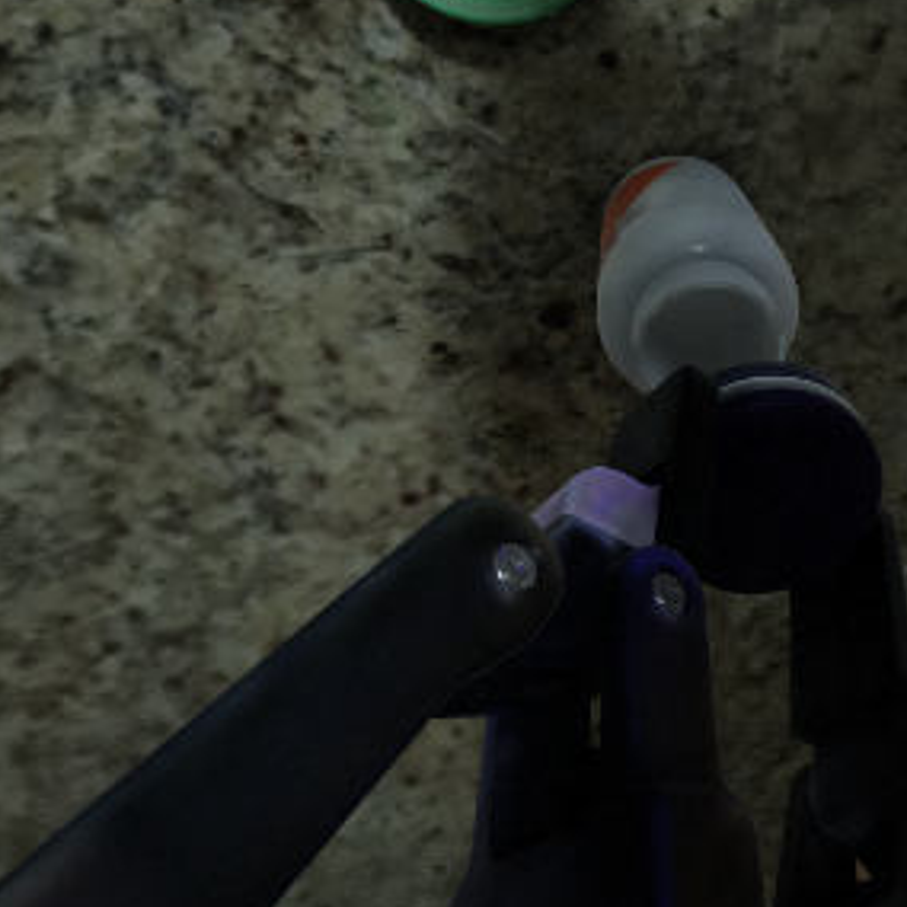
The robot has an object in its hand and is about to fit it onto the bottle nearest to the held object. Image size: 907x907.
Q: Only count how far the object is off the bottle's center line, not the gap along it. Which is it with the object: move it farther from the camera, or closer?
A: Move it closer to the camera, 6.4 mm.
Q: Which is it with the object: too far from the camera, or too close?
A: Too far from the camera, 6.4 mm.
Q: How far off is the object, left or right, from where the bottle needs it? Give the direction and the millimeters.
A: 3.3 mm right
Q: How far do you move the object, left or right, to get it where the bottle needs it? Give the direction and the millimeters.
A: 3.3 mm left
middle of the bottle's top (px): (711, 353)
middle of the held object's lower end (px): (758, 457)
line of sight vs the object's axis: 35°
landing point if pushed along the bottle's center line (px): (732, 373)
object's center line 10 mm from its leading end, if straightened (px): (767, 489)
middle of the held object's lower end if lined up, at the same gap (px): (732, 434)
